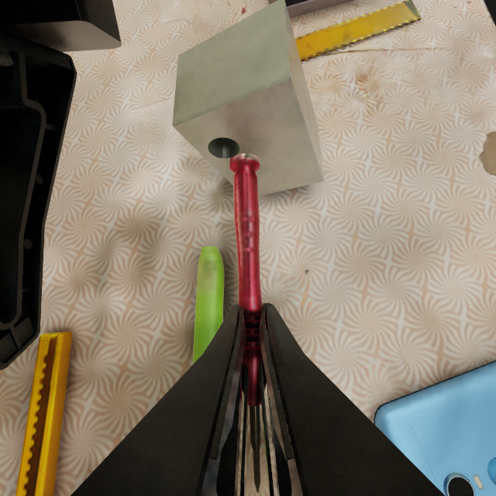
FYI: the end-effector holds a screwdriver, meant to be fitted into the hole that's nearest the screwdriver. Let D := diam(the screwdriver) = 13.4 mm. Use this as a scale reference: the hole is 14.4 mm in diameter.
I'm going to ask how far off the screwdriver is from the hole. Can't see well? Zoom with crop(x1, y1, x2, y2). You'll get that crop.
crop(150, 80, 350, 280)
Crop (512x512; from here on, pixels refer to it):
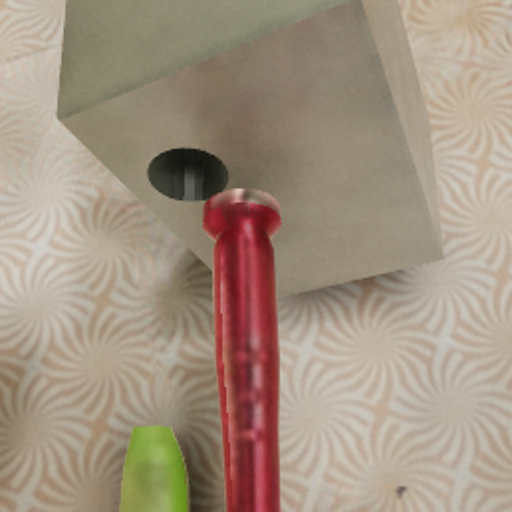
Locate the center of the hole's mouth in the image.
(188, 176)
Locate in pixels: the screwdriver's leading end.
(241, 206)
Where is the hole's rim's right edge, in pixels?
(229, 177)
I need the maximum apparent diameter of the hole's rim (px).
82 px
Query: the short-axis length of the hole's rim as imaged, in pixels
53 px
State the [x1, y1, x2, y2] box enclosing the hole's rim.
[147, 147, 228, 201]
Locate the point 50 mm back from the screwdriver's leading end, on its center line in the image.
(252, 497)
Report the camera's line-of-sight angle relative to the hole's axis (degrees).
52°
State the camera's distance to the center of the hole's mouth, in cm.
12.3 cm
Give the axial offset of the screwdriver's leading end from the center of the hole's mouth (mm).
8.1 mm
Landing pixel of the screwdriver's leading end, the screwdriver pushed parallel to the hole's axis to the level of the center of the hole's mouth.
(240, 166)
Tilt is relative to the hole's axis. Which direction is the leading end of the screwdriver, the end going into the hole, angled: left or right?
left
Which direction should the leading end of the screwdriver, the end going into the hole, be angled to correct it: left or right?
right
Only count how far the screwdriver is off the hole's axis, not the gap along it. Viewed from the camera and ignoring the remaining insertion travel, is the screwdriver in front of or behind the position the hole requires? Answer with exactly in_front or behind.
in_front
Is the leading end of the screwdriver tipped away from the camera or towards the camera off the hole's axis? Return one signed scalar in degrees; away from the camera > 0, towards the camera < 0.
-3
